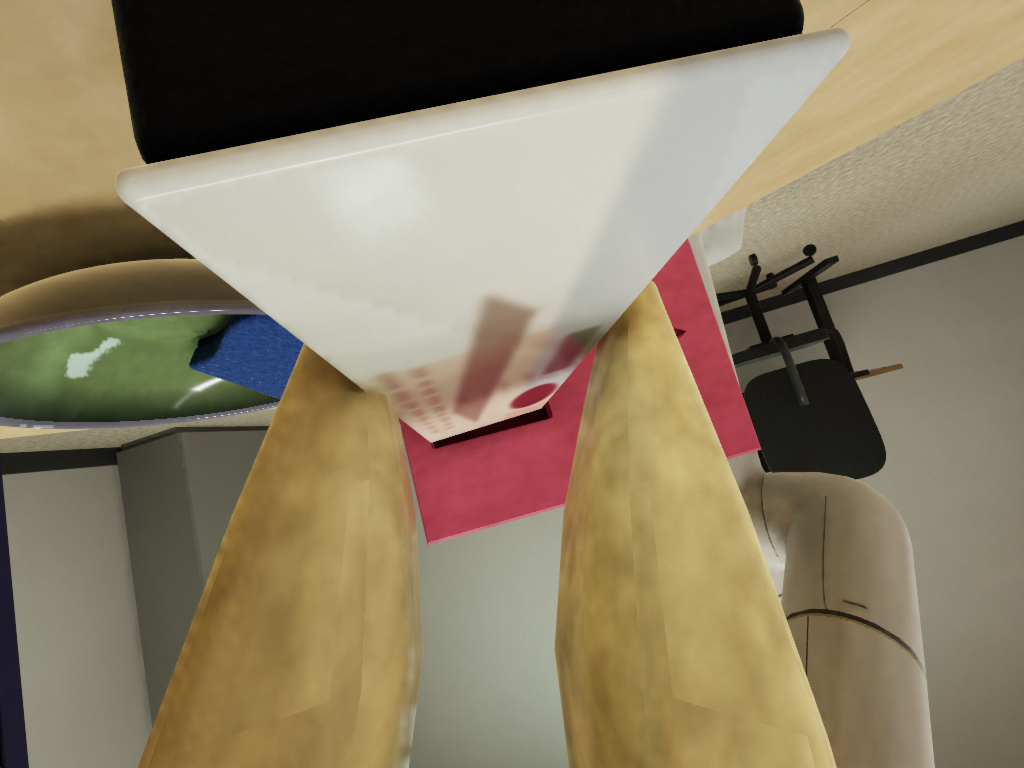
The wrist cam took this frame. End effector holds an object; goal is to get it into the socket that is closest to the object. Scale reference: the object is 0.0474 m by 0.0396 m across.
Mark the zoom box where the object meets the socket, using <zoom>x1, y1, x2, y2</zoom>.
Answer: <zoom>140, 0, 750, 610</zoom>
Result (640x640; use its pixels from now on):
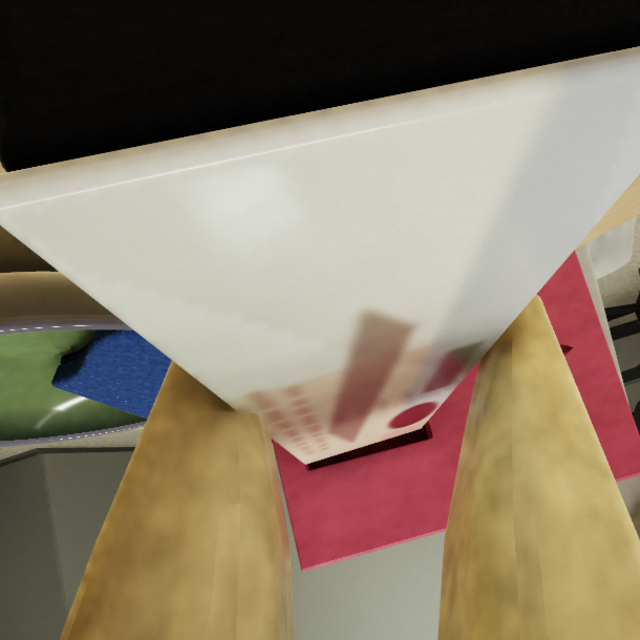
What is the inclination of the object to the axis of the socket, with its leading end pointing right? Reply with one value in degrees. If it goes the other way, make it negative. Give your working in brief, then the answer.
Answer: Leading end at (349, 399)
50 mm back along its center line: (347, 359)
If it were straight, that would be at (345, 368)
The difference has a component of 1.8 px right
At about 3.54 px/mm, that's 1.8 / 3.54 = 0.5 mm
Its back end leans asin(0.5 / 50) = 1° that way, so its leading end points left
=> -1
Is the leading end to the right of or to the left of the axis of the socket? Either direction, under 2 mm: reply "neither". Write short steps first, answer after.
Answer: Leading end at (349, 399), socket at (357, 401)
Gap along the axis ≈ 3.9 mm
Pushed straight in, it lands at (349, 401)
Its miss has a component of 7.5 px left
Scale that way ≈ 2.5 px/mm
Offset = 7.5 / 2.5 = 3.0 mm
=> left
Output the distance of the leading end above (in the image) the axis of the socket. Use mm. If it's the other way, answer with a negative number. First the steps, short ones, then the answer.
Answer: Leading end at (349, 399), socket at (357, 401)
Gap along the axis ≈ 3.9 mm
Pushed straight in, it lands at (349, 401)
Its miss has a component of 0.2 px toward the top of the picture
Scale that way ≈ 2.45 px/mm
Offset = 0.2 / 2.45 = 0.1 mm
=> +0.1
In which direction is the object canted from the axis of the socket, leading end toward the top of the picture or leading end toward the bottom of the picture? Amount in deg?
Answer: down, 3 degrees
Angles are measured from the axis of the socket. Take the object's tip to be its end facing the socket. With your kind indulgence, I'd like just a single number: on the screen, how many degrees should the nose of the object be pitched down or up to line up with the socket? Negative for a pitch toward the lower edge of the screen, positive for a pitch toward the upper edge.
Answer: +3°
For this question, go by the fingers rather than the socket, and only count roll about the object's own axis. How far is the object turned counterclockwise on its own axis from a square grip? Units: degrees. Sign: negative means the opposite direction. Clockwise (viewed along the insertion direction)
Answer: +18
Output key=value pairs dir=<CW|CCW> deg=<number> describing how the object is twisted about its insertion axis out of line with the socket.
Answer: dir=CCW deg=3
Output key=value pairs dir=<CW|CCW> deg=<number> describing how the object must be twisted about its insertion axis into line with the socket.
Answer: dir=CW deg=3
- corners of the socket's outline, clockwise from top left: (281, 364), (404, 335), (433, 438), (306, 471)
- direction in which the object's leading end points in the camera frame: [-0.07, 0.22, 0.97]
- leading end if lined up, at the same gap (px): (357, 399)
